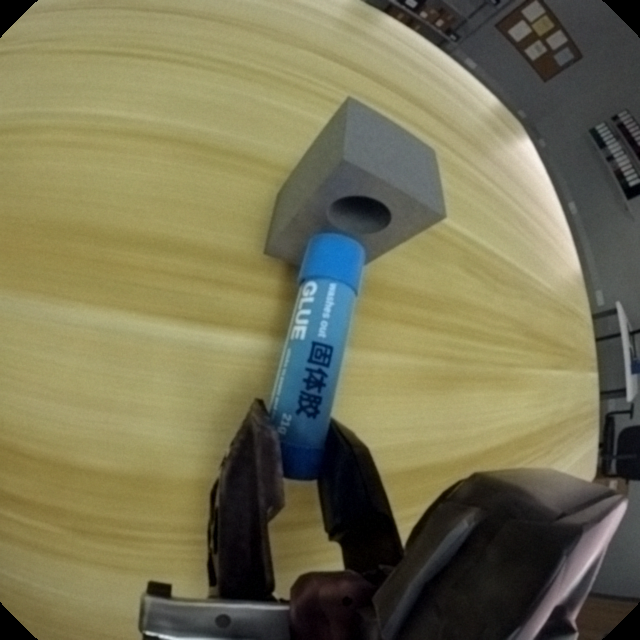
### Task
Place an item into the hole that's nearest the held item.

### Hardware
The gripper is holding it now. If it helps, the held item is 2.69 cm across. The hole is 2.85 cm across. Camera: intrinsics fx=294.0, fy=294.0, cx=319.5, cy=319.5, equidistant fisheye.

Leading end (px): (337,249)
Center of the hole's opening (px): (359,216)
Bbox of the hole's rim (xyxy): [327, 195, 391, 234]
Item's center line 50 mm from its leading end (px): (312,355)
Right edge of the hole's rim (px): (391,219)
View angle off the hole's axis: 52°
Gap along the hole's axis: 10.6 mm
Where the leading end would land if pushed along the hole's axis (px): (338,231)
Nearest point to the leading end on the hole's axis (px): (358,236)
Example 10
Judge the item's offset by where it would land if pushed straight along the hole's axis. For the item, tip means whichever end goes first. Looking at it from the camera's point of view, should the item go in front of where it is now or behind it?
front
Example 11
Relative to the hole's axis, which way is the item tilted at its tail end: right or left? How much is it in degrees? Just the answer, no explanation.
Left, 7°
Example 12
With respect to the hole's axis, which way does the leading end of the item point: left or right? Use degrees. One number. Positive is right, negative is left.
7
